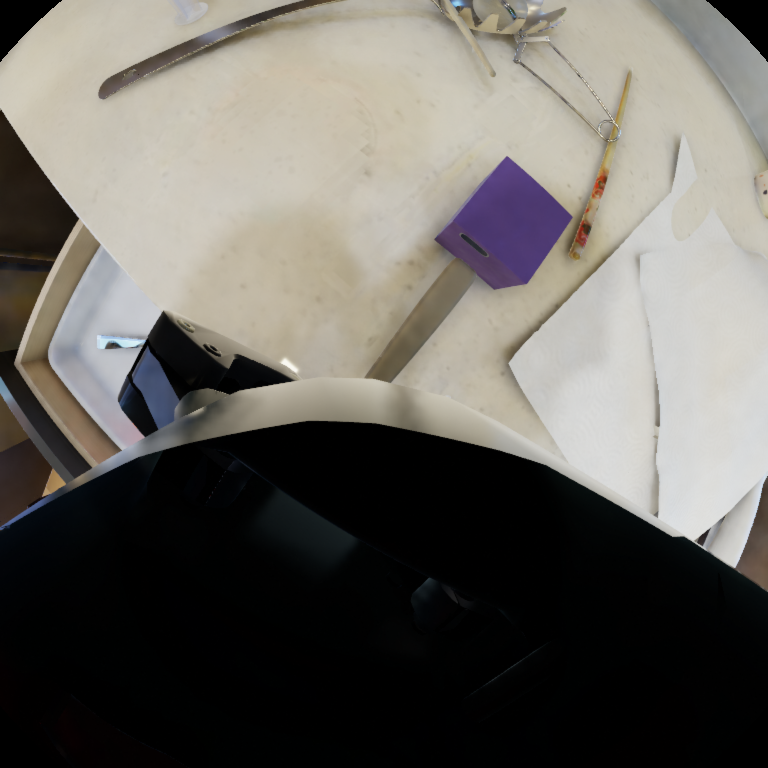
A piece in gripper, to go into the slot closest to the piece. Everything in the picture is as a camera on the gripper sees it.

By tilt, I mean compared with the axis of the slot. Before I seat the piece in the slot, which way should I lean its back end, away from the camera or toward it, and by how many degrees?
Toward the camera, by 3 degrees.
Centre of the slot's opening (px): (474, 245)
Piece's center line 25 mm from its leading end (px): (435, 305)
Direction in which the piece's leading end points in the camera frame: [0.61, -0.78, -0.16]
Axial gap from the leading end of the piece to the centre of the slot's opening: 1.00 cm
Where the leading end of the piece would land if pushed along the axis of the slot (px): (479, 249)
